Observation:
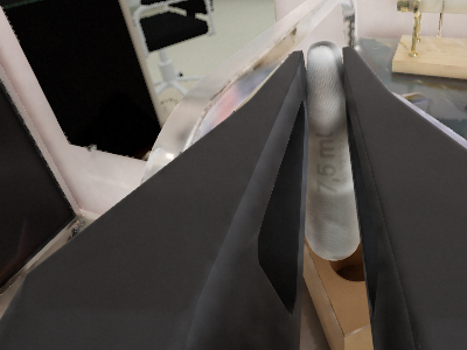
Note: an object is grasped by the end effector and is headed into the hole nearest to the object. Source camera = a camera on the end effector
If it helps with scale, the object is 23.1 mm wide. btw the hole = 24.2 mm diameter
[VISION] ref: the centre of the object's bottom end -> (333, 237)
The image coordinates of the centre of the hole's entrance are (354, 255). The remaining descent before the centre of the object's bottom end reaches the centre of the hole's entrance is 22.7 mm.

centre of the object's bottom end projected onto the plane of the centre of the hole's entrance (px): (335, 271)
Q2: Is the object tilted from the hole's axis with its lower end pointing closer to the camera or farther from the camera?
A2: farther
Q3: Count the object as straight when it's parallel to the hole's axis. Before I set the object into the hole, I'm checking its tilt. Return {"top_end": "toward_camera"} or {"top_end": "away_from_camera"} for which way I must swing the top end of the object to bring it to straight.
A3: {"top_end": "away_from_camera"}
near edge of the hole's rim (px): (355, 281)
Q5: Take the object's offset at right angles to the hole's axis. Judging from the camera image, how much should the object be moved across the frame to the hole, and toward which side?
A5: 8.8 mm toward the right
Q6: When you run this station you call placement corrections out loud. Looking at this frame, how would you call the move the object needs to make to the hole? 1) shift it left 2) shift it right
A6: 2
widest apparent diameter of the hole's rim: 55 px
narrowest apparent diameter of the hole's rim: 47 px
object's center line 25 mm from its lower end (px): (331, 198)
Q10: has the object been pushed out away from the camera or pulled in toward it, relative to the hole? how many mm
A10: pulled in toward the camera, 8.0 mm
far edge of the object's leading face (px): (333, 214)
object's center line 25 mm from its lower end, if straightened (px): (331, 192)
